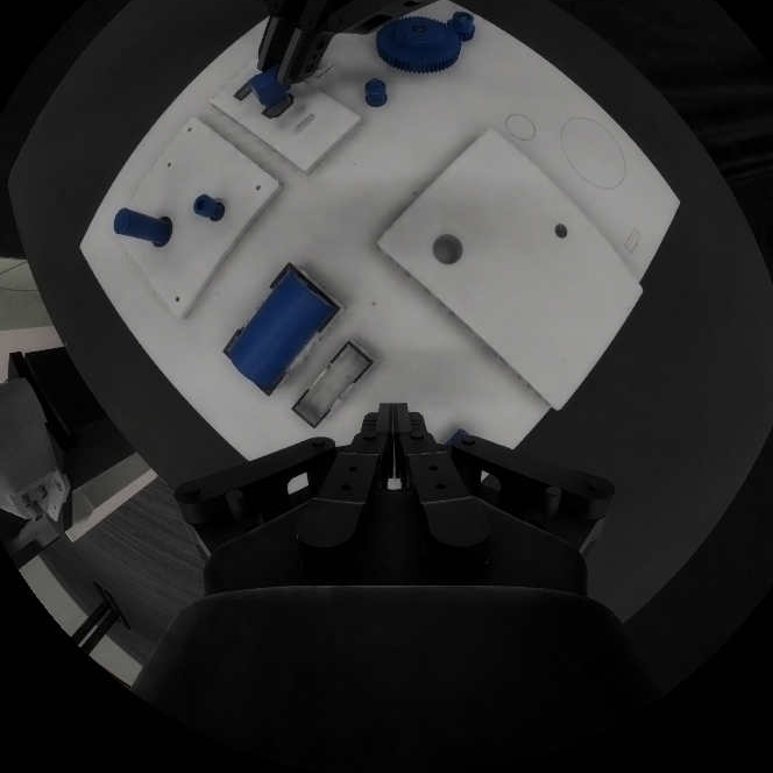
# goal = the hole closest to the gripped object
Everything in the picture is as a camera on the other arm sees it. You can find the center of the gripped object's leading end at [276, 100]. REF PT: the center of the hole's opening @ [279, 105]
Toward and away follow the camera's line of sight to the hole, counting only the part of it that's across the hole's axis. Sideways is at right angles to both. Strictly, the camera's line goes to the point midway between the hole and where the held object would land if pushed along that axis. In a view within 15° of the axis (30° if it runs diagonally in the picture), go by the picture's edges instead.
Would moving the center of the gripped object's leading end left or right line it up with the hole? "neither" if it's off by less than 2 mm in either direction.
neither

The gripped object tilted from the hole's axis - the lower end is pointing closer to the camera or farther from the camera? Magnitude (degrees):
4° farther

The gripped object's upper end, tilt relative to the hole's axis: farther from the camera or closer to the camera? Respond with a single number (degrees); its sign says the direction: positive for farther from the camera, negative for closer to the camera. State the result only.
-4

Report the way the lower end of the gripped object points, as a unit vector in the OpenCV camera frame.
[-0.14, -0.09, 0.99]

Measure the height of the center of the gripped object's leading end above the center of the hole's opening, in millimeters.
7

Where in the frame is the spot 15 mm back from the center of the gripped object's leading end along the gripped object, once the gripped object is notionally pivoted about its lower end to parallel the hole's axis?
[268, 87]

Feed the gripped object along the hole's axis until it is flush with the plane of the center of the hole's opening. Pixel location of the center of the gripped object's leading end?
[279, 105]
